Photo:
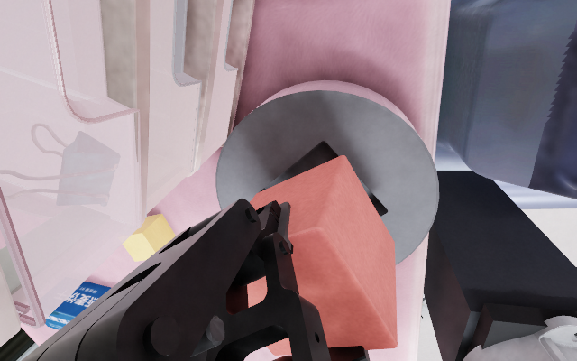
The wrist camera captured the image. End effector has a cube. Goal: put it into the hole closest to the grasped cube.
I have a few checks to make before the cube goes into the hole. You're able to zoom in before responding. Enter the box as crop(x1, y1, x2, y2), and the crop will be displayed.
crop(200, 40, 490, 330)
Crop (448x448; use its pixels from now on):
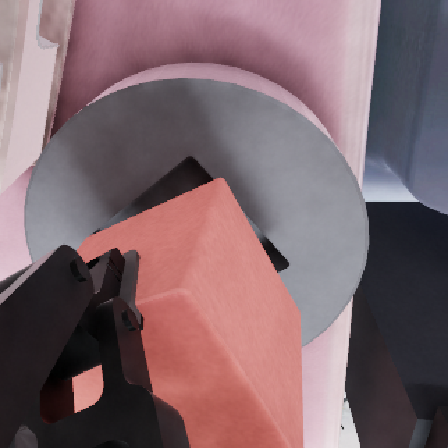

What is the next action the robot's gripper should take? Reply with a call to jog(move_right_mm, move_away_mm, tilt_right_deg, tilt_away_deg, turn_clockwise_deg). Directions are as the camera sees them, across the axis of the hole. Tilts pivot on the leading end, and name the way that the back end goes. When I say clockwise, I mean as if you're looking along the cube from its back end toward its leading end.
jog(-4.4, 9.9, 6, -1, -11)

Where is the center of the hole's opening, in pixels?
(182, 253)

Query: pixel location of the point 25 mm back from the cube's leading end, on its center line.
(175, 311)

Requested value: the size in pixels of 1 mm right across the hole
2.0

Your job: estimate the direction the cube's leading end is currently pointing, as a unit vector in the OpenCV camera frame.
[0.30, -0.47, 0.83]

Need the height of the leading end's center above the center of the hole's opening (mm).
30.1

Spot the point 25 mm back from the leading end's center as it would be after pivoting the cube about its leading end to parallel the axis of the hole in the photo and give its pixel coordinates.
(182, 311)

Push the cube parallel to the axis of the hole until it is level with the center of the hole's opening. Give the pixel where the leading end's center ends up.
(193, 238)
